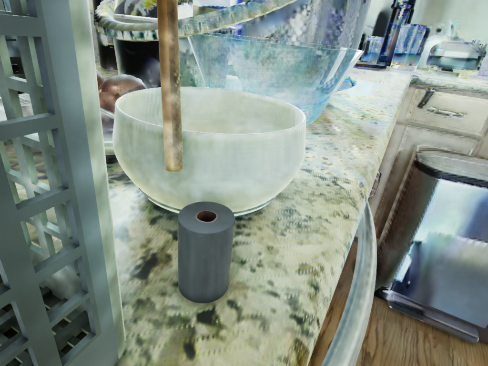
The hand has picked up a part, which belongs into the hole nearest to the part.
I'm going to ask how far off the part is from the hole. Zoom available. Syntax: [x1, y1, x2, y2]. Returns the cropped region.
[90, 80, 270, 260]
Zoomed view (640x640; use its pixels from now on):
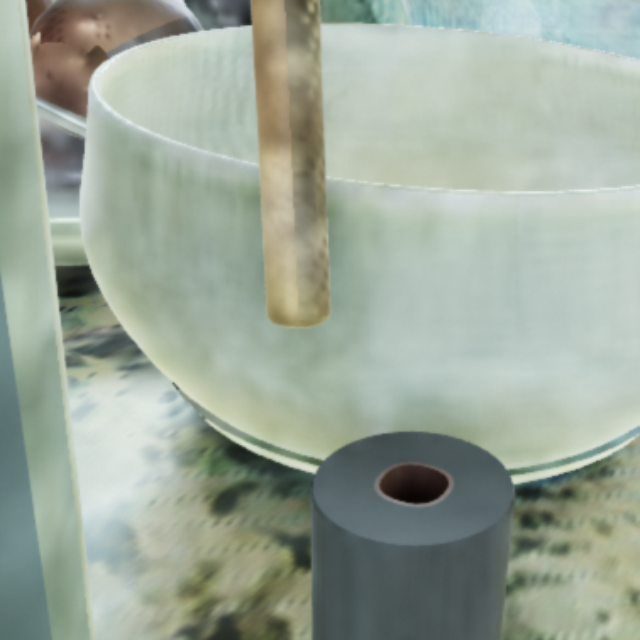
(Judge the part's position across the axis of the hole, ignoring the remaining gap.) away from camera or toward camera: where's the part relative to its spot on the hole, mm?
toward camera, 5.3 mm
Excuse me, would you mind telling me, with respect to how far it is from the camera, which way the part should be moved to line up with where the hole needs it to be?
Farther from the camera
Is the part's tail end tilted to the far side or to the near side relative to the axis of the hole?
far side
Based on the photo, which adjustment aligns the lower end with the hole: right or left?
right
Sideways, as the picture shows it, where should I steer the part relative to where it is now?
Further right
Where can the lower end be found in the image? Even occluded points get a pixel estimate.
(299, 323)
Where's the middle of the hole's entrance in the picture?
(414, 483)
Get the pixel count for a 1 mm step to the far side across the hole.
5.5
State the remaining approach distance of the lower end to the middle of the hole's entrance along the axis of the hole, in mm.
20.7 mm
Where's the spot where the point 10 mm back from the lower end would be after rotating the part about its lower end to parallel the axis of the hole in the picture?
(297, 215)
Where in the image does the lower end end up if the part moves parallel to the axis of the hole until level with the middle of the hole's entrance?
(302, 515)
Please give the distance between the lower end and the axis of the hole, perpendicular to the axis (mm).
12.2
